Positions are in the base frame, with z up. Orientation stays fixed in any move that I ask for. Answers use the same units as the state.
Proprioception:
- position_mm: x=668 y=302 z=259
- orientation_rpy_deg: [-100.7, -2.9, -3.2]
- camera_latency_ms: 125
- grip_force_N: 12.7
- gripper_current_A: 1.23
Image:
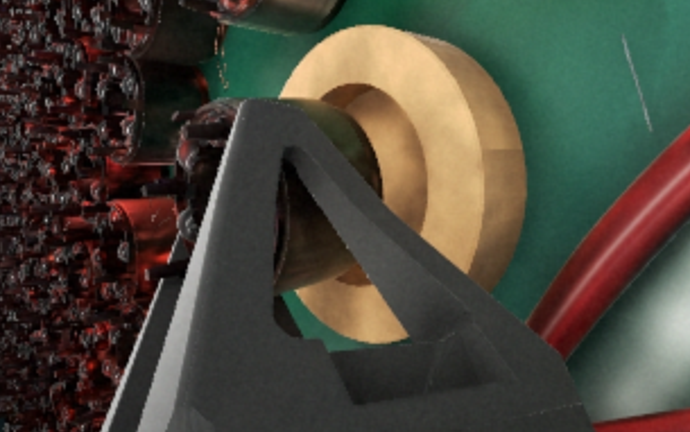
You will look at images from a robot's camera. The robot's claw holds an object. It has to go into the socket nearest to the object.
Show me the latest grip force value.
12.7 N
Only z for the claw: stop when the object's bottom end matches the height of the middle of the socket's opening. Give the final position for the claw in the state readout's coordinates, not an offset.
x=668 y=302 z=256
